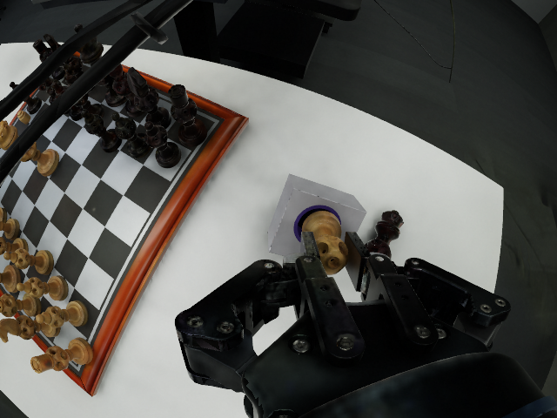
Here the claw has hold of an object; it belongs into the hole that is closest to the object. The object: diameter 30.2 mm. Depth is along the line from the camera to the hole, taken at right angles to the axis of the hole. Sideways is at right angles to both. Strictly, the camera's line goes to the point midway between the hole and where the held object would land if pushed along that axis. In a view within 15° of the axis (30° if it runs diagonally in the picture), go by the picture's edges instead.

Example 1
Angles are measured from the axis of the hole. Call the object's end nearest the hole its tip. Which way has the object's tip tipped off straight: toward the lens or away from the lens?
Away from the lens, by 7°.
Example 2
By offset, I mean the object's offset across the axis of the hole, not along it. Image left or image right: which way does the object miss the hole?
Image right
